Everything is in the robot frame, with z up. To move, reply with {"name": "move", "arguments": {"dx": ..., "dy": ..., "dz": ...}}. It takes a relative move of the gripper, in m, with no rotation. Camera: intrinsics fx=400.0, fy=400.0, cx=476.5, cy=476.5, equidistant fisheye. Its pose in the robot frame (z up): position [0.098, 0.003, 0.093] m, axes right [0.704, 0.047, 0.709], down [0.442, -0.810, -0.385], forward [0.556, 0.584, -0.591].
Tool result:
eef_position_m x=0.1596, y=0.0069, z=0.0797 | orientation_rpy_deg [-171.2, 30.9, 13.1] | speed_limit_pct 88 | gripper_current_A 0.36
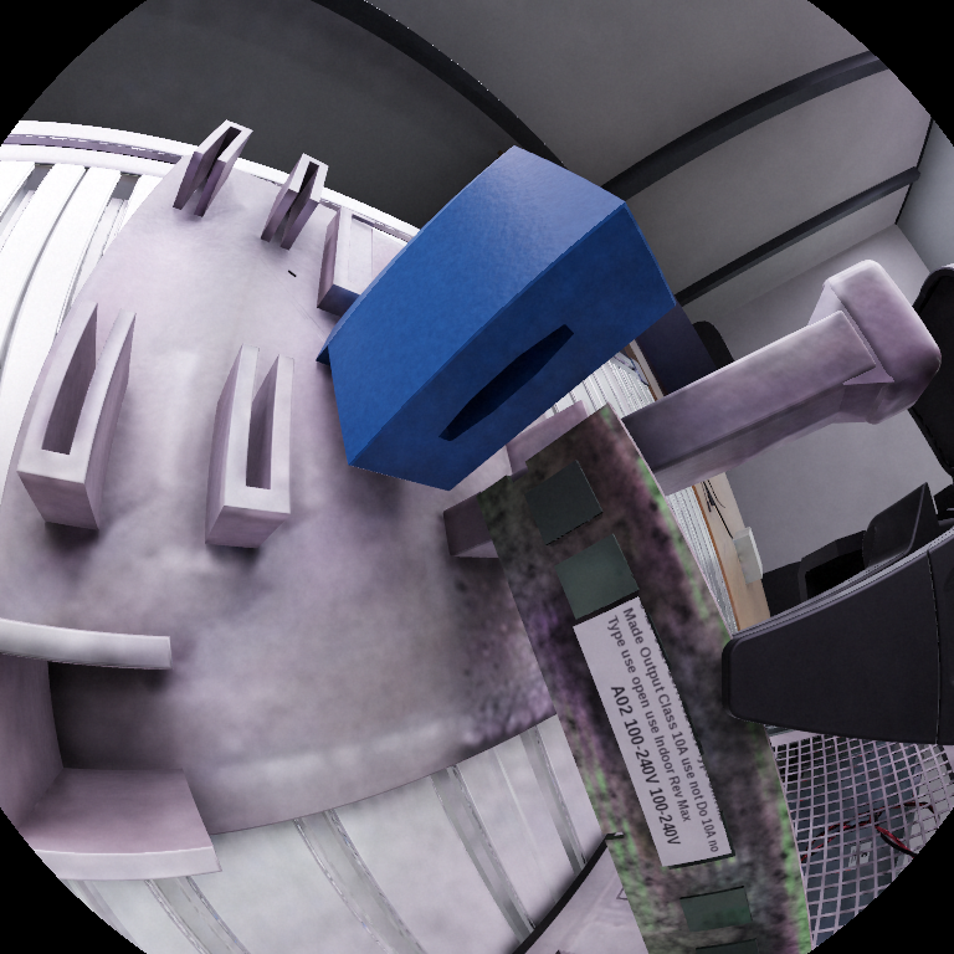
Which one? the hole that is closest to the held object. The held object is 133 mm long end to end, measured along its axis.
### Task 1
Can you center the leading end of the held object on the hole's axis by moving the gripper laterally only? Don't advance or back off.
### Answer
{"name": "move", "arguments": {"dx": -0.0003, "dy": 0.0000, "dz": 0.0002}}
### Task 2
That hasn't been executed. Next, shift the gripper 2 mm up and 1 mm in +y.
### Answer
{"name": "move", "arguments": {"dx": 0.0000, "dy": 0.0010, "dz": 0.0020}}
